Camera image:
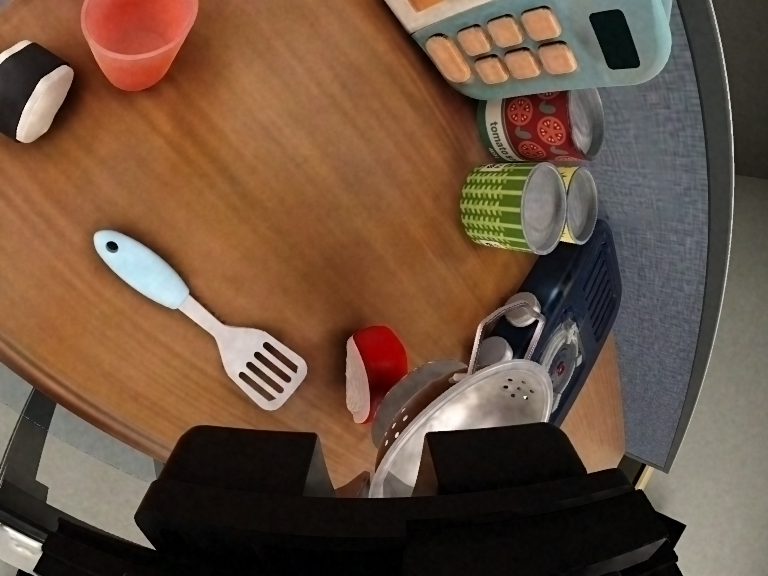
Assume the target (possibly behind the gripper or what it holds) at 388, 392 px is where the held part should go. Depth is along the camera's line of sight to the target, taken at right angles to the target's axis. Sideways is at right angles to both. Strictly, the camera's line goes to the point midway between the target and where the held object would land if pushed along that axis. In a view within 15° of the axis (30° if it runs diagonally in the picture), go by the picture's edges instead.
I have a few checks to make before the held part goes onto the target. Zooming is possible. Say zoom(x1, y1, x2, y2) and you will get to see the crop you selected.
zoom(320, 320, 510, 510)
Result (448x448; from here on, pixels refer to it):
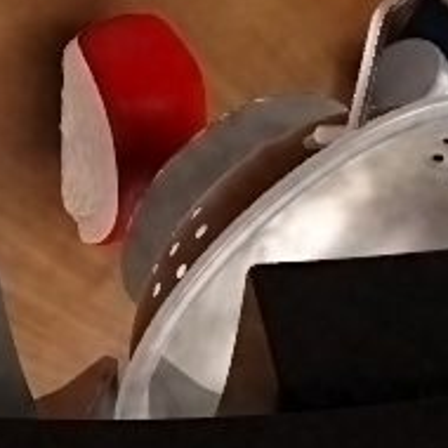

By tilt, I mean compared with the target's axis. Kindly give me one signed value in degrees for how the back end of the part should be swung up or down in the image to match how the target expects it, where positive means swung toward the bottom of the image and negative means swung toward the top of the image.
-10°

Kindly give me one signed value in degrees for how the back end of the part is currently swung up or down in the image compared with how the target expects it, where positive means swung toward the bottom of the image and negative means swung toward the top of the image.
+10°

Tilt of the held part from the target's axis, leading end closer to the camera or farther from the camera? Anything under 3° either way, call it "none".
none

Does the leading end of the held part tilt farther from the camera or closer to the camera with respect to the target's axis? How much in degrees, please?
farther, 1°

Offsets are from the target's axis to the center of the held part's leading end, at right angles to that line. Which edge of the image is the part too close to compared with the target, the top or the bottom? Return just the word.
top

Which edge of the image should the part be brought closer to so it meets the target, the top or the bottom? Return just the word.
bottom

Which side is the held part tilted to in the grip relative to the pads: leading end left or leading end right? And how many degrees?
left, 26°
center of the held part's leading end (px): (249, 215)
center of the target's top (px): (162, 169)
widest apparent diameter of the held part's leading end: 287 px
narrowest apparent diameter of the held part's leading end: 177 px
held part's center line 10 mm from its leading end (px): (276, 243)
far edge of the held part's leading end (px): (315, 259)
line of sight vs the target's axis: 46°
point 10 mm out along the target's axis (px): (188, 188)
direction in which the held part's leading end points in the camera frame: [-0.46, -0.33, 0.82]
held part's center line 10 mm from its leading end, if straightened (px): (282, 236)
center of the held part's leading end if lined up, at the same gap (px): (242, 224)
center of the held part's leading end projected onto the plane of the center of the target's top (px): (168, 161)
